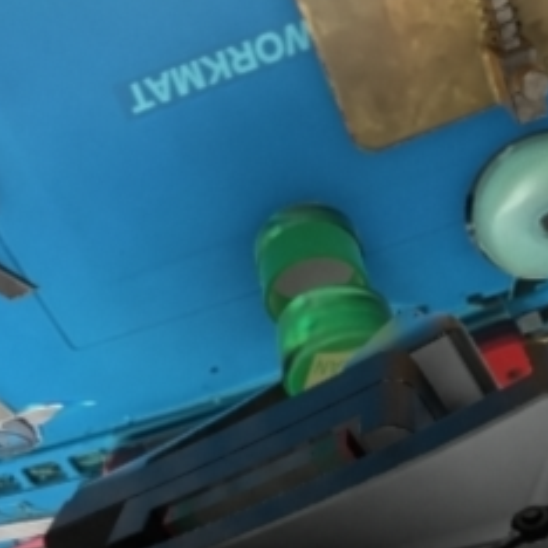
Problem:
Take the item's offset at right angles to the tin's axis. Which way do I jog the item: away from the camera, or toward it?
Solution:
toward

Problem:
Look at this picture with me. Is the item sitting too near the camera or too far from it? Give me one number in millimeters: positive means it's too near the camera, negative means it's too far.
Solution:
-8.5 mm

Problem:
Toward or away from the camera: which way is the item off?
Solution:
Away from the camera

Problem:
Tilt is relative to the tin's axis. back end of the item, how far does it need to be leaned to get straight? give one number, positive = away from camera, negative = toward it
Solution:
-4°

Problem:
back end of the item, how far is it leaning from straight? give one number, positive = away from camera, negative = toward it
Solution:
+4°

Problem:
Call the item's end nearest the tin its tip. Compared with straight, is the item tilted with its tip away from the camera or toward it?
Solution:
It's tilted with its tip toward the camera.

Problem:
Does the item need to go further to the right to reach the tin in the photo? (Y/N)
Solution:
N

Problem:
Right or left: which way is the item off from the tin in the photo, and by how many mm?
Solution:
Right, 2.6 mm

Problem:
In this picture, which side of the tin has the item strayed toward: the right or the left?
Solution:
It has strayed toward the right.
